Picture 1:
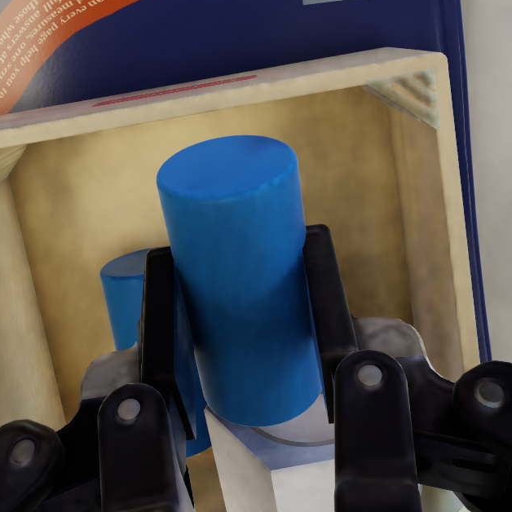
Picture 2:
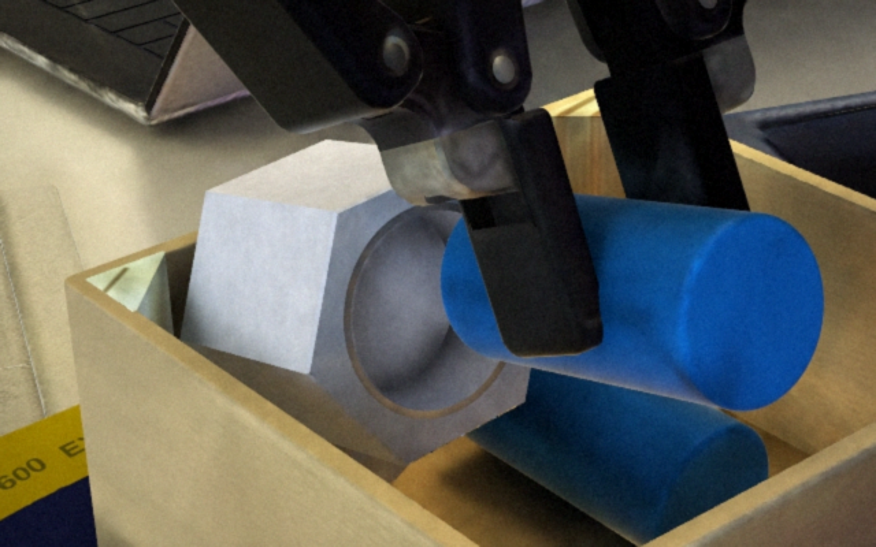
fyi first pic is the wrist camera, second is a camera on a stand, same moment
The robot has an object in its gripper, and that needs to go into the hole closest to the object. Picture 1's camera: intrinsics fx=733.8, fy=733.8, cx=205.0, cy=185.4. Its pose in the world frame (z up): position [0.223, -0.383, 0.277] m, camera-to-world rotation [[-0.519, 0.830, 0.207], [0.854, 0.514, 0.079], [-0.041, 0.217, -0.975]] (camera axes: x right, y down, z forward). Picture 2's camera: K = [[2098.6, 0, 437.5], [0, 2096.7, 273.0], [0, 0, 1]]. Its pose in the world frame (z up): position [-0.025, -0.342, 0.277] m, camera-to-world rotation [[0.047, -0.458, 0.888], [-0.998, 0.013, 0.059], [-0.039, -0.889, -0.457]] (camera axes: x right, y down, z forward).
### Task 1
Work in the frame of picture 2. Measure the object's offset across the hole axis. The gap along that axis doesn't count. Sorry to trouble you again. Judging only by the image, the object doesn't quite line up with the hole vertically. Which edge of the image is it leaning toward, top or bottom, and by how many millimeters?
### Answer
Top, 8.6 mm
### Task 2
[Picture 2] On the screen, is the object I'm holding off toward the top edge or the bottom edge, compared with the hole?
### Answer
top
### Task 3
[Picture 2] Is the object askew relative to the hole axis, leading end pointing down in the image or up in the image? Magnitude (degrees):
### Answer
Down, 1°
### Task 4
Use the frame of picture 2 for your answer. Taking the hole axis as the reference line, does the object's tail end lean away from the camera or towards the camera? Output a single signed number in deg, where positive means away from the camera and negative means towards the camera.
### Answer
0
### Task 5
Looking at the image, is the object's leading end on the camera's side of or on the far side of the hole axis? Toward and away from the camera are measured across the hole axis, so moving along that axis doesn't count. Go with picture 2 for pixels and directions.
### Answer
Far side
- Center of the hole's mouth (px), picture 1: [309, 389]
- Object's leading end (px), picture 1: [263, 383]
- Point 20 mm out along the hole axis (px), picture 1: [300, 325]
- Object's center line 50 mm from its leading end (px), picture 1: [232, 205]
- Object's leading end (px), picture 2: [507, 273]
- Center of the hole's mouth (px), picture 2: [435, 310]
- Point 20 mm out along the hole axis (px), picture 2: [506, 326]
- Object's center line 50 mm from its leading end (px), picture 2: [709, 306]
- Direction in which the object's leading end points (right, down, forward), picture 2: [-0.58, -0.10, 0.81]
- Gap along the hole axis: 7.5 mm
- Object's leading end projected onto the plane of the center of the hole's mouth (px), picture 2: [481, 268]
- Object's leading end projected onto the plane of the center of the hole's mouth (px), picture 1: [267, 406]
